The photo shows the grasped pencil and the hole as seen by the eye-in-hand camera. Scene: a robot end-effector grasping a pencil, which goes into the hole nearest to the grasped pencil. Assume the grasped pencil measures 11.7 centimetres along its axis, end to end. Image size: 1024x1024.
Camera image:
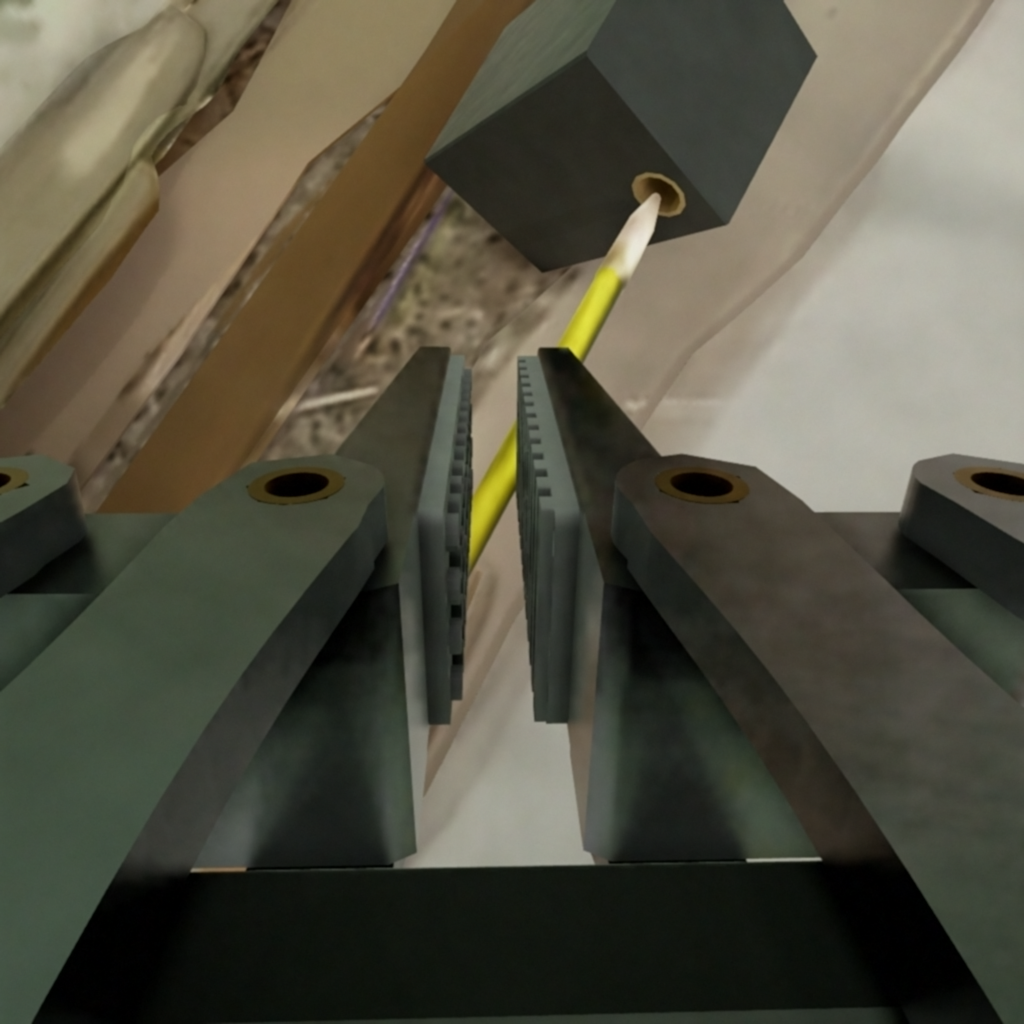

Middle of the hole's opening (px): (658, 195)
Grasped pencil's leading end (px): (656, 197)
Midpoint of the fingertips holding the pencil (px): (494, 430)
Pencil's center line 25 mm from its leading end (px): (607, 286)
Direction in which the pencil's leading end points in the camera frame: [0.43, -0.82, 0.38]
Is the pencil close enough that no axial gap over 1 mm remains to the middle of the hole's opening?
Yes
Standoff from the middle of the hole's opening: 0.8 mm
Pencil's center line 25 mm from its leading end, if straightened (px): (598, 302)
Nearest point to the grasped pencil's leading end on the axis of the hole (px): (656, 198)
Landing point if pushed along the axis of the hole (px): (657, 194)
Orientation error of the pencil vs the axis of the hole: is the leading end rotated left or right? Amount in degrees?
0°
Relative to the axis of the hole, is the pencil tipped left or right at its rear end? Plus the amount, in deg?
0°
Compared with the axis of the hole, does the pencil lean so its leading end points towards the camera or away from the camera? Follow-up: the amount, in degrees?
14° away
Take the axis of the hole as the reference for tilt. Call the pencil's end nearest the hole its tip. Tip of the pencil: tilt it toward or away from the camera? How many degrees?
Toward, 14°
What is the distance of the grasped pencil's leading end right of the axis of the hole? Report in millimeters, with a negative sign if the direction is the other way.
-0.2
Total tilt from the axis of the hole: 14°
